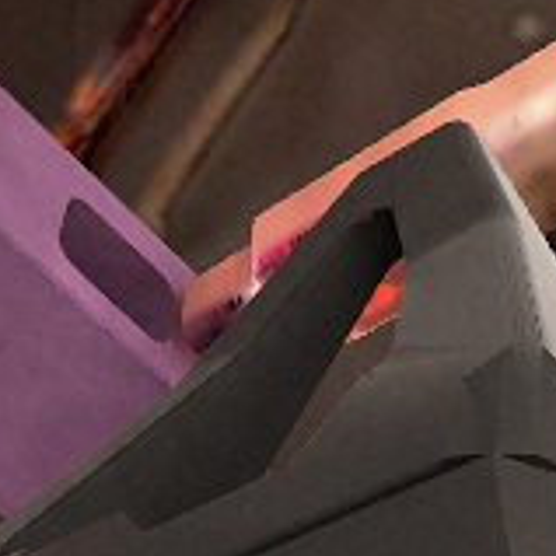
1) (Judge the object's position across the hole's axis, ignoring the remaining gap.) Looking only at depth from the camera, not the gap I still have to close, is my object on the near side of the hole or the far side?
It's on the far side.
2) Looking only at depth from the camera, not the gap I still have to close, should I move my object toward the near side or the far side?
Toward the near side.
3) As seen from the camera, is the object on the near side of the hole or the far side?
far
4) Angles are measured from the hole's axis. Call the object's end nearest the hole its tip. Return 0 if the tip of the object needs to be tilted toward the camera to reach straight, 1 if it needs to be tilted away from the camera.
0
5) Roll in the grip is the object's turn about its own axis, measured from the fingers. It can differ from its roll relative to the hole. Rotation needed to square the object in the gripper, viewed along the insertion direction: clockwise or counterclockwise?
Clockwise
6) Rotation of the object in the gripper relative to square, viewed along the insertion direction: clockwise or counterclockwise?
Counterclockwise
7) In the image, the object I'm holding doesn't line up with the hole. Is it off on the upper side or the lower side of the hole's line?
lower
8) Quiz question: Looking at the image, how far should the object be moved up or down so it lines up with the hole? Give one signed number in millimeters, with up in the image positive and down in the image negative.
+12 mm
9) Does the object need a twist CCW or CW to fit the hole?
It needs a 10° twist CW.
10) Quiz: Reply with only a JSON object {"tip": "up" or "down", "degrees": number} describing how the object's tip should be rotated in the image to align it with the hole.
{"tip": "down", "degrees": 4}
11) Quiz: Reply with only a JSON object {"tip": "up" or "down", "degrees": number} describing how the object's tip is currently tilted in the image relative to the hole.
{"tip": "up", "degrees": 4}
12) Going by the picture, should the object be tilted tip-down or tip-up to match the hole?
tip-down
